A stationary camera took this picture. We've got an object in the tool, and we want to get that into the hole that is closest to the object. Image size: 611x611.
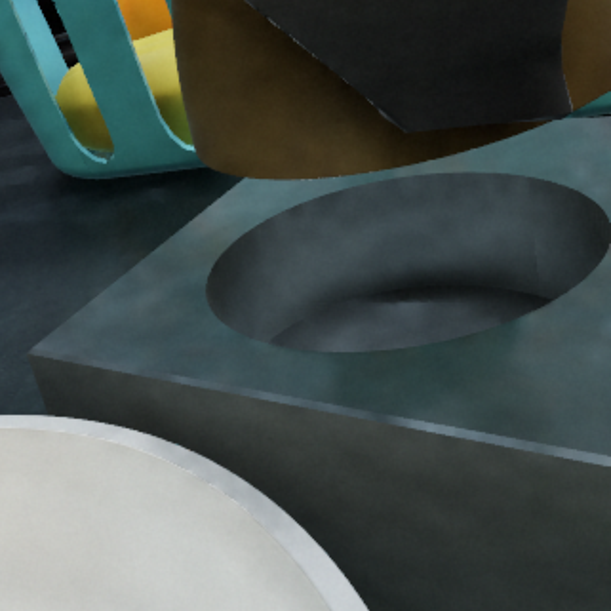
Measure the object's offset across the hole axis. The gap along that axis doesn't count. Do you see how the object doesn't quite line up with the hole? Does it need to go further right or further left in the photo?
It needs to go further left.

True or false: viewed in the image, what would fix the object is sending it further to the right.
False

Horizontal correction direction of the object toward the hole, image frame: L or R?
L

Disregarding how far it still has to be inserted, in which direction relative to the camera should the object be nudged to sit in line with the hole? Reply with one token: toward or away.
away

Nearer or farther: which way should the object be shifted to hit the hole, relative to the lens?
Farther
